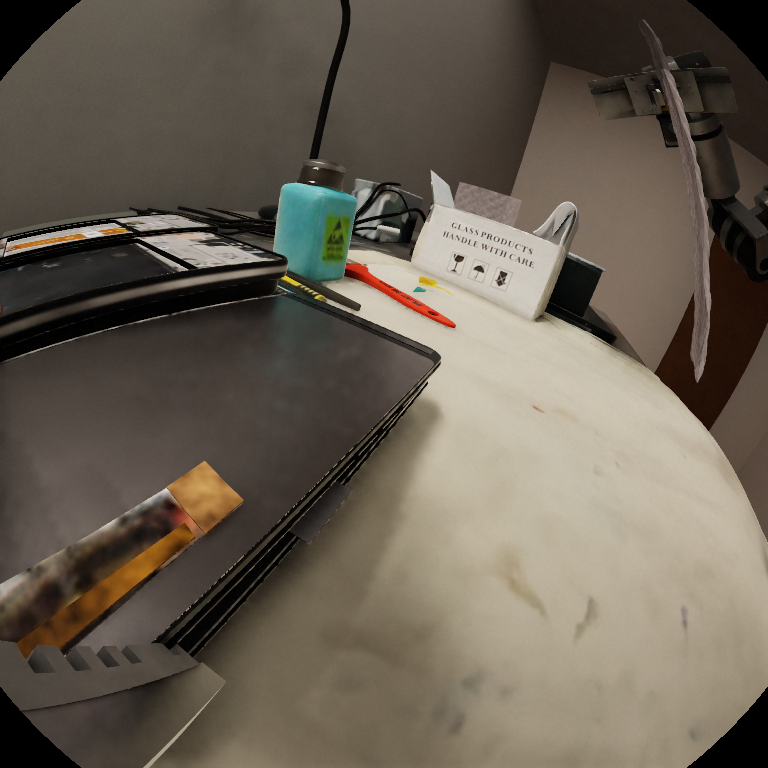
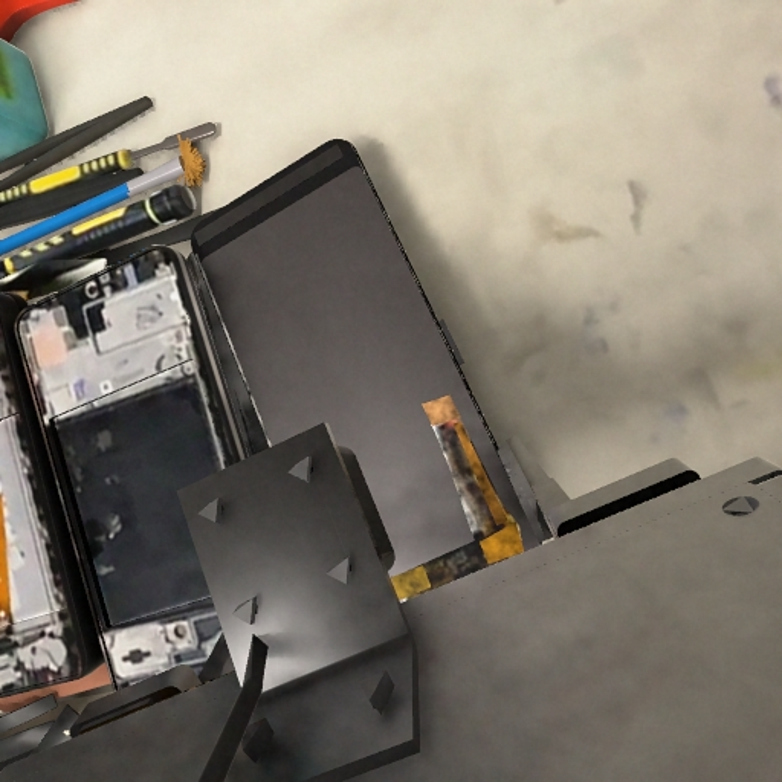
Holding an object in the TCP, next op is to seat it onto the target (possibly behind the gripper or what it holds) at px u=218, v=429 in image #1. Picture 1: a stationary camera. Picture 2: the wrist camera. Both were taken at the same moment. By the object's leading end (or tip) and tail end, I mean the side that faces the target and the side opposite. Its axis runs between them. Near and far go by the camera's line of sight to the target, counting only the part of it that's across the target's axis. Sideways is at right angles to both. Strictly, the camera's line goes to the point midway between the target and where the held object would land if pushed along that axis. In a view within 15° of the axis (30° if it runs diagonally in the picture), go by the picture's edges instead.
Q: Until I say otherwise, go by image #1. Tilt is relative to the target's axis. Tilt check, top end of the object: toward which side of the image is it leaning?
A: Right
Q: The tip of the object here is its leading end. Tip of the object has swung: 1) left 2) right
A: 1
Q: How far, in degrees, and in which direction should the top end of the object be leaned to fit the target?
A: 4° to the left
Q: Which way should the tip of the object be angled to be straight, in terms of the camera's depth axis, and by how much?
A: Away from the camera, 3°
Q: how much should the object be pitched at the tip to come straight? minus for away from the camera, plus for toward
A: -3°
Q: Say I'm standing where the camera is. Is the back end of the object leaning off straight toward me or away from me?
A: Away
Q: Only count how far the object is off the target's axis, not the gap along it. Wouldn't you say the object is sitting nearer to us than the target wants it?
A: No
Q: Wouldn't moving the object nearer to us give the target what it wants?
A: Yes
